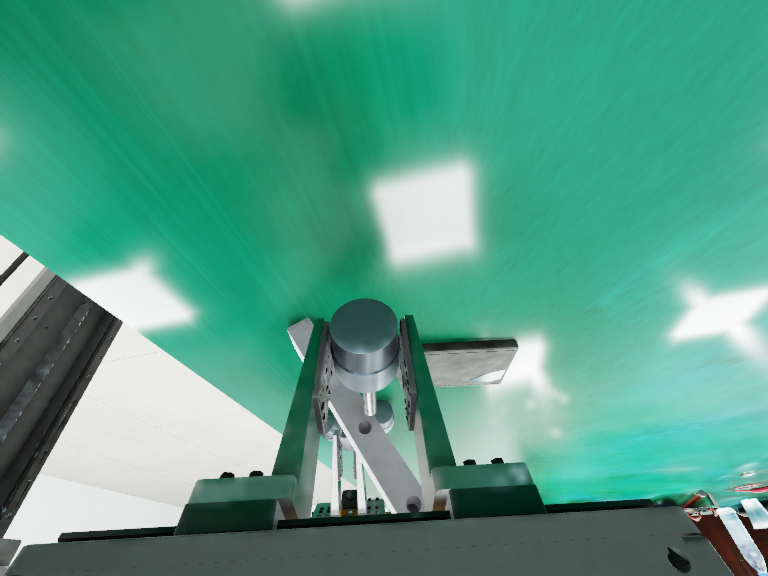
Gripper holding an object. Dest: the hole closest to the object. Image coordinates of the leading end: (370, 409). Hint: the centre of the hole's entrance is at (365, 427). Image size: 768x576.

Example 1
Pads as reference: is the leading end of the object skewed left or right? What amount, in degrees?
0°
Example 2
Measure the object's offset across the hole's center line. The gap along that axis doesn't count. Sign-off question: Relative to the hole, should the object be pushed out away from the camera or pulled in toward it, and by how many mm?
In toward the camera, 4.9 mm
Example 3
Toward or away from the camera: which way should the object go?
Toward the camera
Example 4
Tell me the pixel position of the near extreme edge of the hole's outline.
(365, 434)
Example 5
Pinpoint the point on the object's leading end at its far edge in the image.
(369, 403)
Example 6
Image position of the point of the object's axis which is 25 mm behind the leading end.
(369, 392)
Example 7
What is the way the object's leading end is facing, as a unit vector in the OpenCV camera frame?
[0.00, 0.67, 0.75]
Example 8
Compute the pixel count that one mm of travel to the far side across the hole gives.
1.6
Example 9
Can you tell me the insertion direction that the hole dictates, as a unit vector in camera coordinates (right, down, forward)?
[0.02, 0.66, 0.75]
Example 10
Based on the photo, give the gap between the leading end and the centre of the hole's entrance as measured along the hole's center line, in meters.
0.0150
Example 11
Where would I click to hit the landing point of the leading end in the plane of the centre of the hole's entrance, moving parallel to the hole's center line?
(371, 418)
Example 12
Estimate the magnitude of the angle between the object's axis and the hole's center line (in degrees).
1
